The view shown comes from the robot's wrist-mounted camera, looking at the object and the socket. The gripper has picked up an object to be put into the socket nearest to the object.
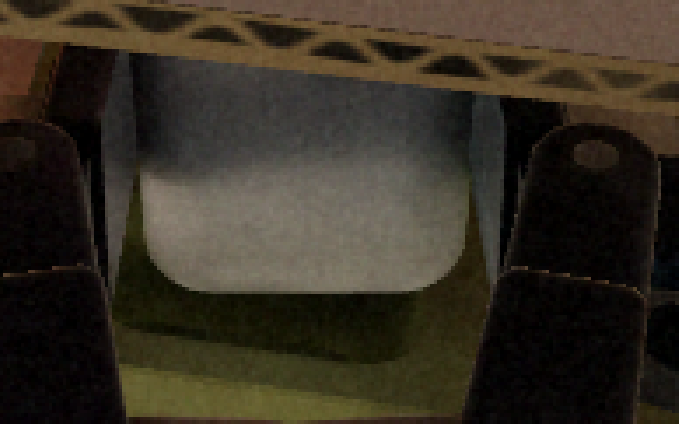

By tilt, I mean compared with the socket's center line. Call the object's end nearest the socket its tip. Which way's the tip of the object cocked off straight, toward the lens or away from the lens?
Away
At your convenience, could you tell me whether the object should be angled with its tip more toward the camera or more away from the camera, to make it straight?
Toward
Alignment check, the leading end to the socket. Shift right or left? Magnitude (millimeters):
4 mm left
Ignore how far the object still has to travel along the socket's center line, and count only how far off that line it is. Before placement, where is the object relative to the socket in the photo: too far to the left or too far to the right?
It's too far to the right.
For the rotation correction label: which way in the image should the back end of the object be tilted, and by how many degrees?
Right, 8.9°
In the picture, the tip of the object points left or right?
right
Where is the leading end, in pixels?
(305, 217)
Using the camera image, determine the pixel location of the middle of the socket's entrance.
(257, 272)
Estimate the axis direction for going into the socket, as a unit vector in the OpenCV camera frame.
[-0.19, 0.91, 0.37]
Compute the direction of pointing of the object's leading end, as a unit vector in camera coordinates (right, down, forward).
[0.00, 0.81, 0.58]
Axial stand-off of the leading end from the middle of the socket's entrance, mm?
8 mm
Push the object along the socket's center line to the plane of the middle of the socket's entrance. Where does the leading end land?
(294, 268)
